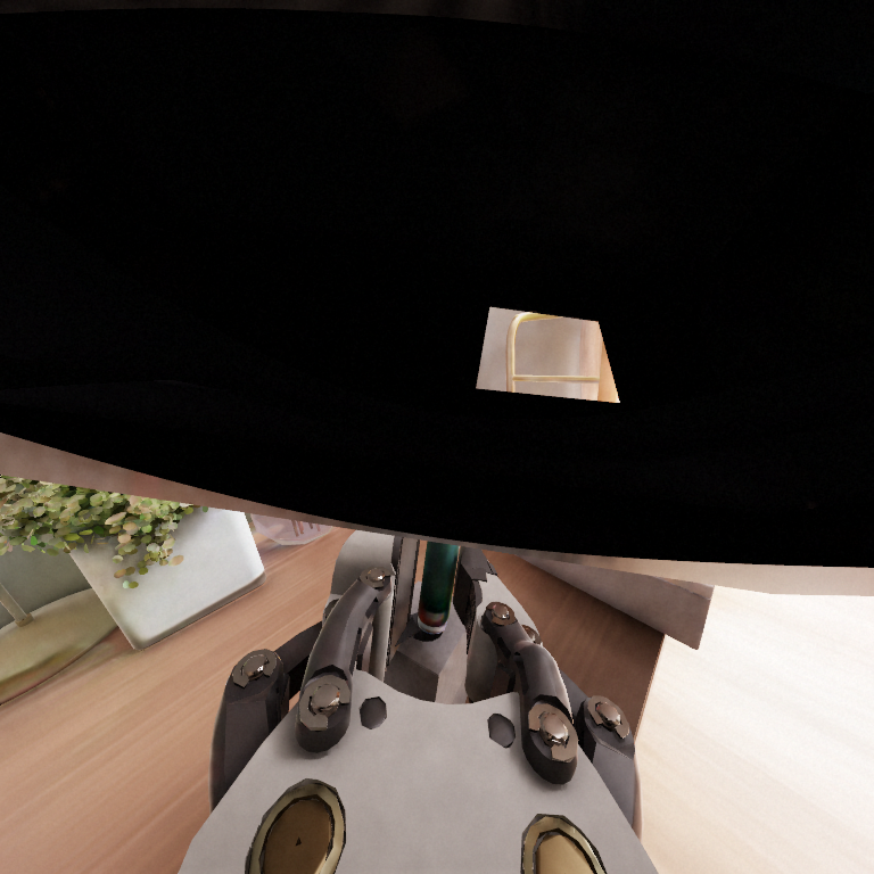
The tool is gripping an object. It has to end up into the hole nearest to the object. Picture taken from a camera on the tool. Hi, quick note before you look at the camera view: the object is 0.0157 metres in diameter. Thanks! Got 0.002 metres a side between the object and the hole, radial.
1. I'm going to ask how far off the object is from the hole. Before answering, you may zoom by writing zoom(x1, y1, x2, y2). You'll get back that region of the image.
zoom(350, 530, 520, 700)
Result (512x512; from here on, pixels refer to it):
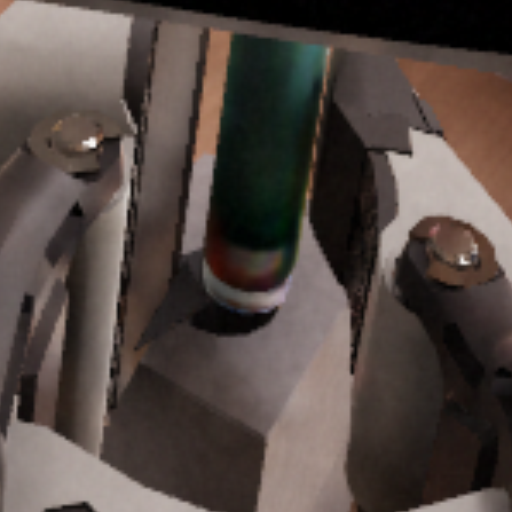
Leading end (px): (246, 279)
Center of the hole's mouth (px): (223, 288)
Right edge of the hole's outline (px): (281, 299)
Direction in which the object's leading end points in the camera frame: [-0.13, 0.98, 0.12]
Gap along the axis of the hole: 4 mm
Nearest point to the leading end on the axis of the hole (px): (226, 266)
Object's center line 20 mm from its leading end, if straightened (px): (262, 166)
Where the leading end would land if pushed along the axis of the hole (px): (242, 302)
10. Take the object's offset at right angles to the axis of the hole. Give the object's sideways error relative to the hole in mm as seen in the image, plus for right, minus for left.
+3 mm
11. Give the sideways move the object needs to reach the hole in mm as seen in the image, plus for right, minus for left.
-3 mm
